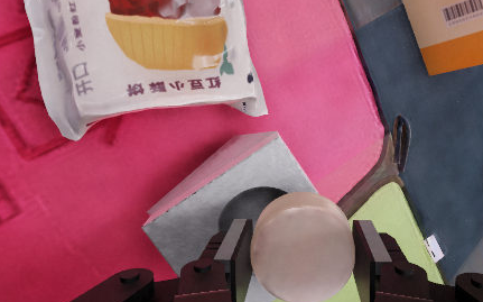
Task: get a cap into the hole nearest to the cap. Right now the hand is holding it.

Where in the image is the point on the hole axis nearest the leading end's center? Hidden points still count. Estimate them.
(264, 245)
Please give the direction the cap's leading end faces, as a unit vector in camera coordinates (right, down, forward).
[0.06, -0.11, 0.99]
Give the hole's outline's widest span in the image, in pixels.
94
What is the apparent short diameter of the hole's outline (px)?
89
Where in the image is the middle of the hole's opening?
(263, 232)
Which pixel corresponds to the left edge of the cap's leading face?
(254, 244)
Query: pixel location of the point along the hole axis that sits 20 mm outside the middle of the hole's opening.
(264, 252)
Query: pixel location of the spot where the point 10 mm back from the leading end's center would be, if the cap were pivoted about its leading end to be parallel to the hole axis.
(305, 249)
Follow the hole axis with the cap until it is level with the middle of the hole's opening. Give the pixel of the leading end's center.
(299, 225)
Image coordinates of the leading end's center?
(302, 238)
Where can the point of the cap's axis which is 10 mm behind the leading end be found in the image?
(302, 249)
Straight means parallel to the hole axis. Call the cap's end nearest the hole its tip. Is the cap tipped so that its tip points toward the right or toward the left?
Its tip points toward the right.
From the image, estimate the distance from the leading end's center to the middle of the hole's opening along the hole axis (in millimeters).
14.3
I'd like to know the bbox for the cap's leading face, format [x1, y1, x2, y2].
[254, 191, 351, 285]
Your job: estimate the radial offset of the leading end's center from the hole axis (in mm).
16.2
